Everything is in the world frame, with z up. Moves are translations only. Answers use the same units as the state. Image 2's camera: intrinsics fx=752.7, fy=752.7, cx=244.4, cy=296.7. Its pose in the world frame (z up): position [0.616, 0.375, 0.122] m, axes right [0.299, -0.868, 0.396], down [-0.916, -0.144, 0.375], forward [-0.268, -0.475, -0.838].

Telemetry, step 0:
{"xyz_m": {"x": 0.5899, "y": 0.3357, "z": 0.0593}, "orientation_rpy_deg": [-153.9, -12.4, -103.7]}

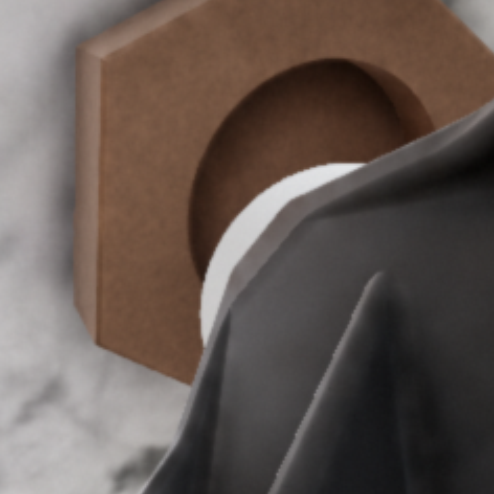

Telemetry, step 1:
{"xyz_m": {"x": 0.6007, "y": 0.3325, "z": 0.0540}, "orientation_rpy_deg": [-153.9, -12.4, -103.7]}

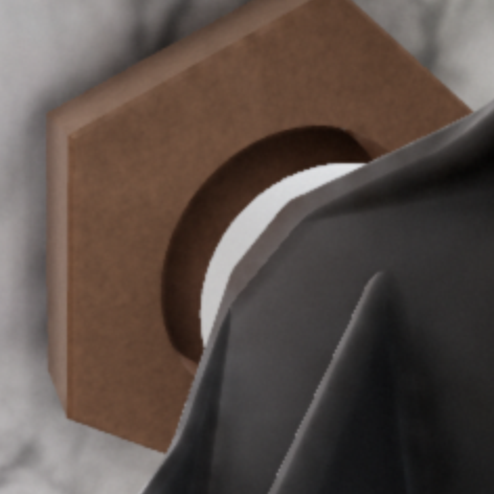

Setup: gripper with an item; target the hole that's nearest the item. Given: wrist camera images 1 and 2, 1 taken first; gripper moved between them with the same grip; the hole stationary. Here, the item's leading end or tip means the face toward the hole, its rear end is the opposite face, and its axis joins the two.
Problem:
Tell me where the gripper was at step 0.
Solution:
{"x": 0.5899, "y": 0.3357, "z": 0.0593}

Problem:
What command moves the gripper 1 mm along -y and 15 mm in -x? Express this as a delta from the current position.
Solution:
{"x": -0.0150, "y": -0.0010, "z": 0.0000}

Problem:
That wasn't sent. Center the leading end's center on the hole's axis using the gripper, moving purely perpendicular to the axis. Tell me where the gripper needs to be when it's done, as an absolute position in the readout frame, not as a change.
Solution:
{"x": 0.6014, "y": 0.3330, "z": 0.0540}
